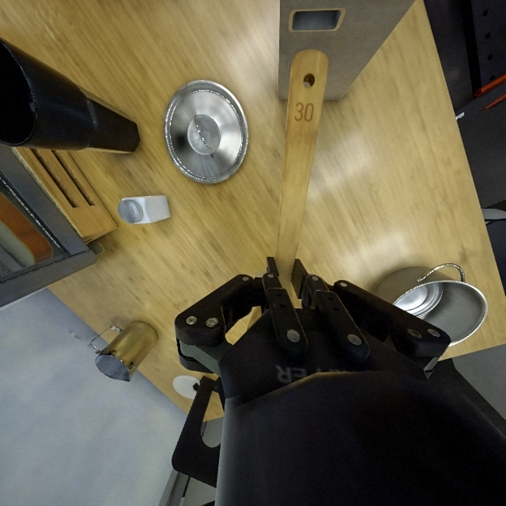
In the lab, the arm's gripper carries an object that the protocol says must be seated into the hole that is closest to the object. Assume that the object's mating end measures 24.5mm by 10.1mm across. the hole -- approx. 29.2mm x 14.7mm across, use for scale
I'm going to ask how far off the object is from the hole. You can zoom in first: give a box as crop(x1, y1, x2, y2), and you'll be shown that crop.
crop(220, 0, 490, 270)
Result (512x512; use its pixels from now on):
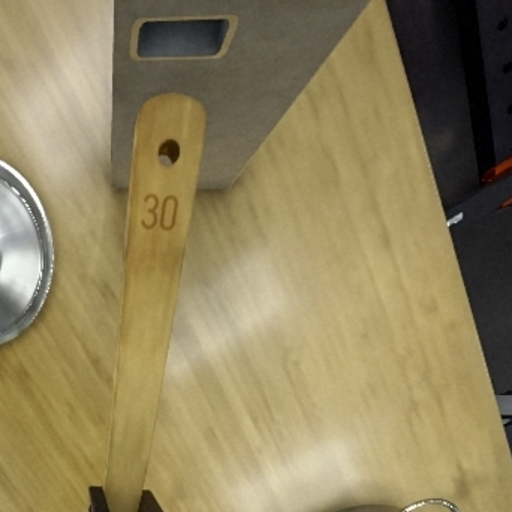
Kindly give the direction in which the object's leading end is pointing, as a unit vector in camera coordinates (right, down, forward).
[0.07, -0.94, -0.33]
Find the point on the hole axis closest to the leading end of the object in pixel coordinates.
(172, 103)
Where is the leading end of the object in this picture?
(173, 100)
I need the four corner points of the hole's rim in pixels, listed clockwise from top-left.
(139, 21), (232, 18), (218, 55), (136, 57)
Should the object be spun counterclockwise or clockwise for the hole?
Counterclockwise
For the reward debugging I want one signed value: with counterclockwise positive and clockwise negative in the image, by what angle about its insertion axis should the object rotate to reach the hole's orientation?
6.9°
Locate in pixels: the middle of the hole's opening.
(180, 39)
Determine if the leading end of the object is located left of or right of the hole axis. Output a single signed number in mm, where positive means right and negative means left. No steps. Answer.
+0.1
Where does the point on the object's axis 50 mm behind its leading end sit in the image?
(151, 262)
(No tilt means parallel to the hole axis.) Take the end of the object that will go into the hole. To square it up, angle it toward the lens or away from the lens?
Toward the lens
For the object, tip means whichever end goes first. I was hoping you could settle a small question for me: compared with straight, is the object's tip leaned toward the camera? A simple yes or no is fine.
No
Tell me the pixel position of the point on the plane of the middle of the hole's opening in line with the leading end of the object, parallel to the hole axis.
(181, 35)
